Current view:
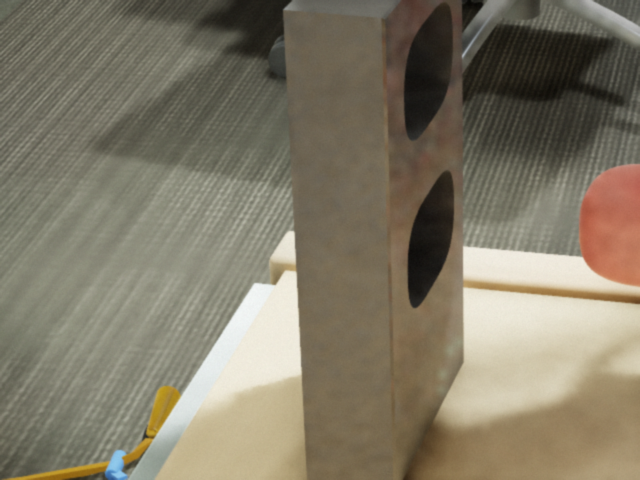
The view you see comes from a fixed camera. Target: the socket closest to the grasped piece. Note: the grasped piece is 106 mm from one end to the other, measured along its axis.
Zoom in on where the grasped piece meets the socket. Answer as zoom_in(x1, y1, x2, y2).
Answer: zoom_in(250, 20, 640, 410)
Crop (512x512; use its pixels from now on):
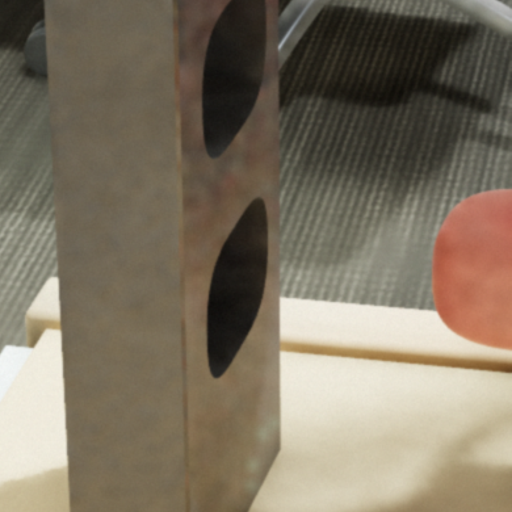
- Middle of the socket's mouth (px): (238, 286)
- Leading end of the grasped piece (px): (434, 259)
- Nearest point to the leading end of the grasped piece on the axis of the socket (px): (434, 309)
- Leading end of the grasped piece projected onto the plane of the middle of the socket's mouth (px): (235, 237)
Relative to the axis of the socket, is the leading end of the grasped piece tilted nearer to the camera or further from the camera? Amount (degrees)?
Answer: 0 degrees
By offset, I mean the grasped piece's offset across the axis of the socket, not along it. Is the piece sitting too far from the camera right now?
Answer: No
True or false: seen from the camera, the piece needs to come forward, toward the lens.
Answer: False
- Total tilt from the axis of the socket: 0 degrees
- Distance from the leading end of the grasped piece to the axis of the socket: 10 mm
